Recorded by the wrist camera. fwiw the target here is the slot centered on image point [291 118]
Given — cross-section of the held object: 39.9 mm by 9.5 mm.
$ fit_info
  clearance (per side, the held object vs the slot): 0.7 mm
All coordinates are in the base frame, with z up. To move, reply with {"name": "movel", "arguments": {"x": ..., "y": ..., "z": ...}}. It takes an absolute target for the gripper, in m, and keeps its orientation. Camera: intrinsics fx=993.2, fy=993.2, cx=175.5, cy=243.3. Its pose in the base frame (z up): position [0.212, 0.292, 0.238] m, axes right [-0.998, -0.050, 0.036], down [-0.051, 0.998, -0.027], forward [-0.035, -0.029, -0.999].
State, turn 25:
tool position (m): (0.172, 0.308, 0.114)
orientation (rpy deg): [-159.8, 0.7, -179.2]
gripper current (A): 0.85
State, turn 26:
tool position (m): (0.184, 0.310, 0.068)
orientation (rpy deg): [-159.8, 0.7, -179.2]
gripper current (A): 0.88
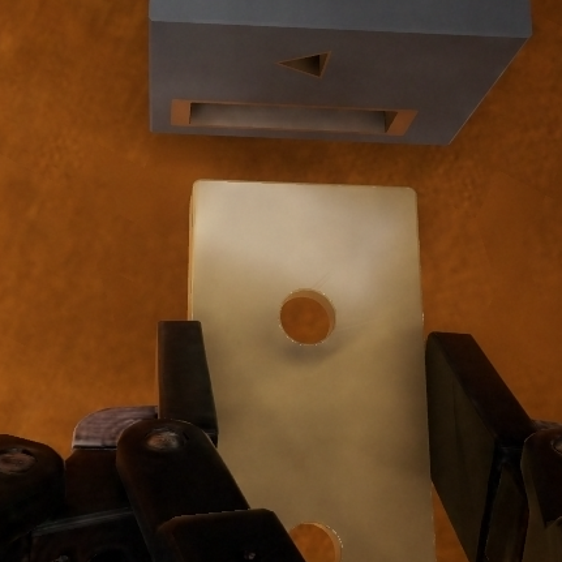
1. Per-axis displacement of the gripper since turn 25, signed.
(0.012, 0.002, -0.046)

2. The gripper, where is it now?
(0.184, 0.310, 0.068)

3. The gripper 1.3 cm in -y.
{"name": "movel", "arguments": {"x": 0.184, "y": 0.297, "z": 0.068}}
